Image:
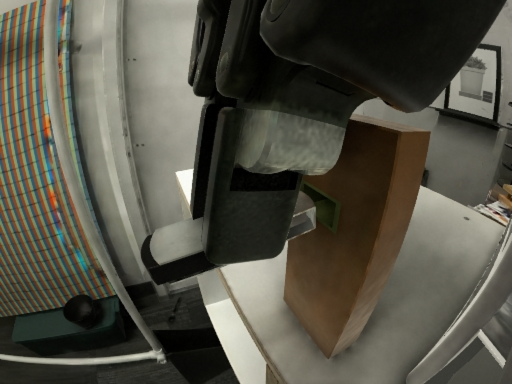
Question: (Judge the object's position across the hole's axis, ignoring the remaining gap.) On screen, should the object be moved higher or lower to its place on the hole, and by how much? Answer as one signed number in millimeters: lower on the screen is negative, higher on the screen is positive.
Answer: -1.5 mm
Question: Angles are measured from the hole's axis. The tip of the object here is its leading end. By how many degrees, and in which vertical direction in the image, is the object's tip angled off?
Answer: 5.9° up
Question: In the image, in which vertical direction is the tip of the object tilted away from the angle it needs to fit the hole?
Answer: Up
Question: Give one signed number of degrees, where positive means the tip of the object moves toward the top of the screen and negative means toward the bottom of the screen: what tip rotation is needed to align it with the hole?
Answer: -5.9
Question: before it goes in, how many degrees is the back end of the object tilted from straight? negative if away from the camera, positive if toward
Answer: -3.7°
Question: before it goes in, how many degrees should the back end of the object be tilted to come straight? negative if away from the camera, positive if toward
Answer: +3.7°
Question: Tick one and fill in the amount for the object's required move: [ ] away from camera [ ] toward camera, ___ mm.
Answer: Away from camera, 1.1 mm
